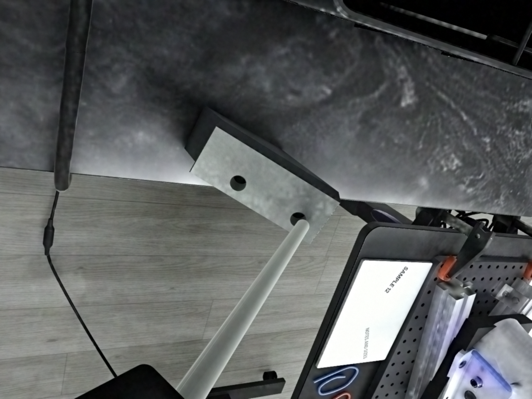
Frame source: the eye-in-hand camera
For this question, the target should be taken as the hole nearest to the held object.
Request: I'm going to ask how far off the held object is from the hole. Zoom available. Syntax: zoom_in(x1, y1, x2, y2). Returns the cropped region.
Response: zoom_in(250, 170, 350, 270)
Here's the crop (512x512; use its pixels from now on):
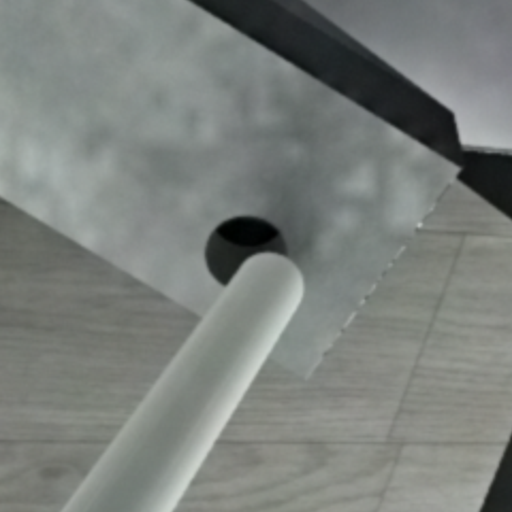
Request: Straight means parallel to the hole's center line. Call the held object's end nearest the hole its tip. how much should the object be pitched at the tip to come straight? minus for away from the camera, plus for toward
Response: +6°
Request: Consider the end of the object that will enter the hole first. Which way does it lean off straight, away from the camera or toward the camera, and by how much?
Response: Away from the camera, 6°
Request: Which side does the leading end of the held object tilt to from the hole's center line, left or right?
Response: Right
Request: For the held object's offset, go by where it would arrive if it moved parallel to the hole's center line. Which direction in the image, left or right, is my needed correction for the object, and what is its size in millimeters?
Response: Left, 3 mm
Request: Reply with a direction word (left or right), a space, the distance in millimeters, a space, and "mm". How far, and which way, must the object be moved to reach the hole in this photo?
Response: left 3 mm
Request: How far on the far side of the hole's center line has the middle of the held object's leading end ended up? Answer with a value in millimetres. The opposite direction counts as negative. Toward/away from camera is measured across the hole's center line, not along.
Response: 2
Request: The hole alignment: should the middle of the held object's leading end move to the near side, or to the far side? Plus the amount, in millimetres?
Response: 2 mm to the near side
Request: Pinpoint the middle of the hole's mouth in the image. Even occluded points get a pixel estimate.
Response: [246, 254]
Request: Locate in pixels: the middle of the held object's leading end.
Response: [269, 285]
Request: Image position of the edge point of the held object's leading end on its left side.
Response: [235, 282]
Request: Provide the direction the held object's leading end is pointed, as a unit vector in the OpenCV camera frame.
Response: [0.27, -0.23, 0.94]
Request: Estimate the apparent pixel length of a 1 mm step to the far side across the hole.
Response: 8.0
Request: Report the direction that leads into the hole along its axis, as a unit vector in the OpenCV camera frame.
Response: [0.09, -0.34, 0.94]
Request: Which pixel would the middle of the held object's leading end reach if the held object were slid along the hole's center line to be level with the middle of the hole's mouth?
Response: [270, 269]
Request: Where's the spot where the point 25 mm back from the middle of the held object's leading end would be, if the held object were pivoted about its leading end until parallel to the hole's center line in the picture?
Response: [267, 381]
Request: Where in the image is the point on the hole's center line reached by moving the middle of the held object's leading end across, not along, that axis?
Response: [245, 270]
